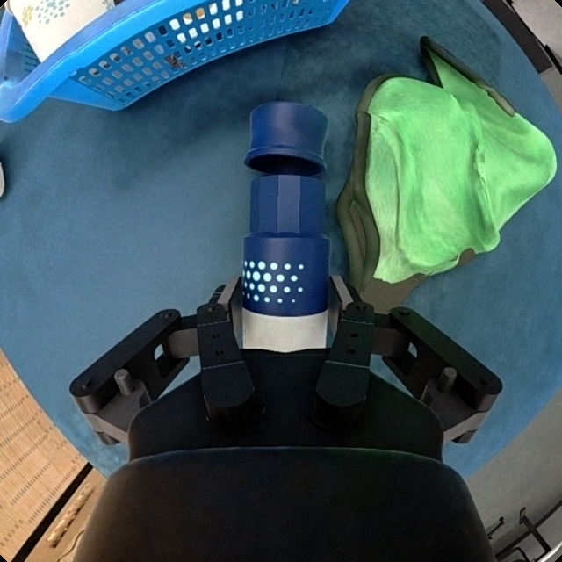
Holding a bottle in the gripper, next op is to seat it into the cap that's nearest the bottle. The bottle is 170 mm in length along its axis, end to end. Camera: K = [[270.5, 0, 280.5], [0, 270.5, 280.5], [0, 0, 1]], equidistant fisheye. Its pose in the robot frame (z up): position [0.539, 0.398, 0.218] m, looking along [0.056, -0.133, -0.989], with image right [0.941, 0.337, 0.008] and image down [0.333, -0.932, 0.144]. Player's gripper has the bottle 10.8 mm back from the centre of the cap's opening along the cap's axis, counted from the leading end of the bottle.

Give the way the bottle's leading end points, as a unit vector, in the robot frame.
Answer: [-0.32, 0.95, 0.01]
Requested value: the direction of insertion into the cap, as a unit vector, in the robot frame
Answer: [-0.24, 0.97, 0.00]
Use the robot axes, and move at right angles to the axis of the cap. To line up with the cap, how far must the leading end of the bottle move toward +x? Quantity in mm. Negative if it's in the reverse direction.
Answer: -3
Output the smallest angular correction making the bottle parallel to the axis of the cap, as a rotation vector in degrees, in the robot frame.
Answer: [0, 0, -4]
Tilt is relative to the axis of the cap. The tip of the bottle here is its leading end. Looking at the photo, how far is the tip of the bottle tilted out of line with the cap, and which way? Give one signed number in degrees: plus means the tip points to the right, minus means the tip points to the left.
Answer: -4.3°
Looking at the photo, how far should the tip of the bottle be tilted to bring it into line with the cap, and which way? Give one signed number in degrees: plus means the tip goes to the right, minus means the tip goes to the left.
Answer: 4.3°
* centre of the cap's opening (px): (284, 167)
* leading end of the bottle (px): (287, 183)
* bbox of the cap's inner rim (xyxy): [247, 155, 321, 176]
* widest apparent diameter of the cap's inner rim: 74 px
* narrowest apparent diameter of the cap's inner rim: 19 px
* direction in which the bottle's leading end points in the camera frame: [0.02, -0.99, -0.15]
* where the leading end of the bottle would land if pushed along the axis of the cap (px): (289, 165)
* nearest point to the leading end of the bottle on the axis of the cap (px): (283, 184)
